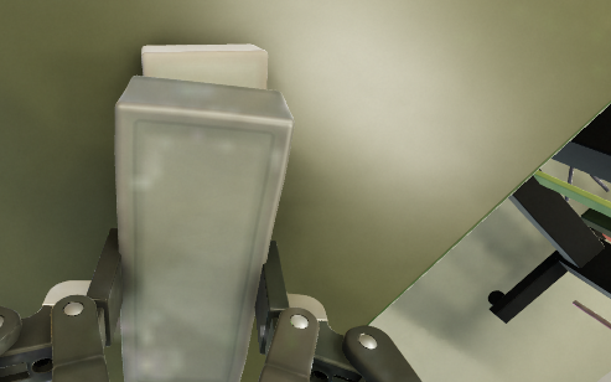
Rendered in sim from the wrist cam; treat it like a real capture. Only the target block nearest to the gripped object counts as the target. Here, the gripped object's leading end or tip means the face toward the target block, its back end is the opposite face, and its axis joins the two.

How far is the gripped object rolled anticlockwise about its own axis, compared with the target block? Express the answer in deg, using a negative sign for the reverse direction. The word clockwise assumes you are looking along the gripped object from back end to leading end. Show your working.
Across its leading end, its midline runs from (133,230) to (254,239)
Matched to the target block, that would run from (133,235) to (254,234)
So it's rolled about 6° clockwise
So: -6
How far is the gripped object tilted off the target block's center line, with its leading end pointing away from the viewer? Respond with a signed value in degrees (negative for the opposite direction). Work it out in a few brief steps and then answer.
Leading end at (194,235)
20 mm back along its center line: (192,266)
If it were straight, that would be at (200,261)
The difference has a component of 3.5 px away from the viewer
At about 2.23 px/mm, that's 3.5 / 2.23 = 1.6 mm
Its back end leans asin(1.6 / 20) = 5° that way, so its leading end points toward the viewer
So: -5
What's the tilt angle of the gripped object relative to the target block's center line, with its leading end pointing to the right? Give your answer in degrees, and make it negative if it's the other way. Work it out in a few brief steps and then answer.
Leading end at (194,235)
20 mm back along its center line: (192,266)
If it were straight, that would be at (200,261)
The difference has a component of 8.5 px to the left
At about 2.69 px/mm, that's 8.5 / 2.69 = 3.2 mm
Its back end leans asin(3.2 / 20) = 9° that way, so its leading end points to the right
So: +9
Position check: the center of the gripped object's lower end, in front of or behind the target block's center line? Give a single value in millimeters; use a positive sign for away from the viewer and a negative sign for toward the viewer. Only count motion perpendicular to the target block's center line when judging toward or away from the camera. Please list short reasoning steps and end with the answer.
Leading end at (194,235), target block at (210,199)
Gap along the axis ≈ 19.2 mm
Pushed straight on, it lands at (190,214)
Its miss has a component of 8.7 px away from the viewer
Scale that way ≈ 1.98 px/mm
Offset = 8.7 / 1.98 = 4.4 mm
So: +4.4
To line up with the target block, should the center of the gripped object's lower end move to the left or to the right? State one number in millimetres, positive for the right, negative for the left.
+10.5
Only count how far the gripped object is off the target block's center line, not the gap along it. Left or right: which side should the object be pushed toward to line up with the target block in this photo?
right
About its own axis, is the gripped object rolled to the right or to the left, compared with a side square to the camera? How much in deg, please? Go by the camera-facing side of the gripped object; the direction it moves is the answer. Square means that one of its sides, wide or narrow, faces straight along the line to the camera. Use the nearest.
right, 2 degrees
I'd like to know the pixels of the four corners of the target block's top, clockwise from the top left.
(142,53), (270,51), (258,303), (164,313)
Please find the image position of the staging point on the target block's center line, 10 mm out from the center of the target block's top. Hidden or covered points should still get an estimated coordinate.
(213,209)
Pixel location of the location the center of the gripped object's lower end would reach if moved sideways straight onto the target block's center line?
(216,219)
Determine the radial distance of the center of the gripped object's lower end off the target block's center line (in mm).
11.4 mm
